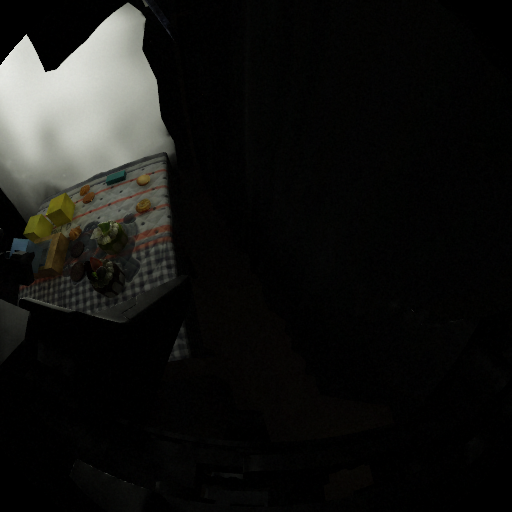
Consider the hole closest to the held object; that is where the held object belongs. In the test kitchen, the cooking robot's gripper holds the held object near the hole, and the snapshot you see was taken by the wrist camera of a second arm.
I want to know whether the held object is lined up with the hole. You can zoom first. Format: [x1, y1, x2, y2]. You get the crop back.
[0, 200, 100, 300]
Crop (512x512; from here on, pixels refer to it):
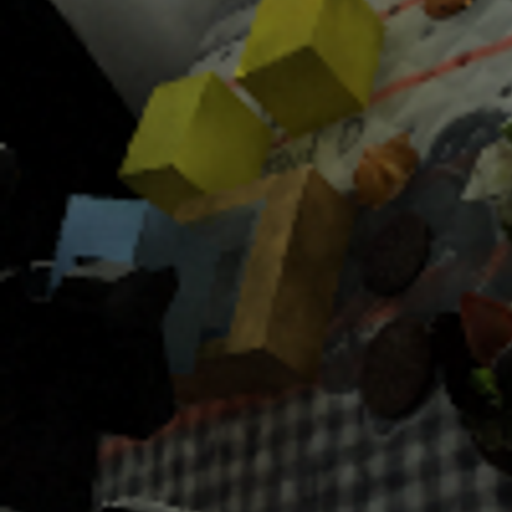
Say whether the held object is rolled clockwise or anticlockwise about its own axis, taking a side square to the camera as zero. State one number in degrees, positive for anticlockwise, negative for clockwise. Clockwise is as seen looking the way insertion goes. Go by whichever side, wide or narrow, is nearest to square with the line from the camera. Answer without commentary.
14
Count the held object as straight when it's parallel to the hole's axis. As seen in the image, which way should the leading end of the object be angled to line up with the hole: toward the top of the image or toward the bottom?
bottom
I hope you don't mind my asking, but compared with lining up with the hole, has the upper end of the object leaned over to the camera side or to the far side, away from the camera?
Camera side
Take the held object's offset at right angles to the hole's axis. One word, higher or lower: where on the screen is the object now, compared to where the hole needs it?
lower
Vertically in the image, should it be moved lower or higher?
Higher
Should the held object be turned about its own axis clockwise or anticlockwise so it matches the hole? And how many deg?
8° anticlockwise
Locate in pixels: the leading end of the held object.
(165, 307)
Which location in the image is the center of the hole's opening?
(203, 275)
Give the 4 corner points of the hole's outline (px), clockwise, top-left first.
(185, 230), (256, 210), (225, 325), (154, 340)
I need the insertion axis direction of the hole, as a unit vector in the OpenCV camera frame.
[-0.04, 0.46, 0.89]
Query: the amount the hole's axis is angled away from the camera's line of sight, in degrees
58
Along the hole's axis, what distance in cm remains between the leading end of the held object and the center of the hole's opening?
Hard to tell at this size: roughly 0.00 to 2.60 cm. A closer look would help.
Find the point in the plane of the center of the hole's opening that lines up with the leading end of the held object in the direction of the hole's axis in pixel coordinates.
(185, 321)
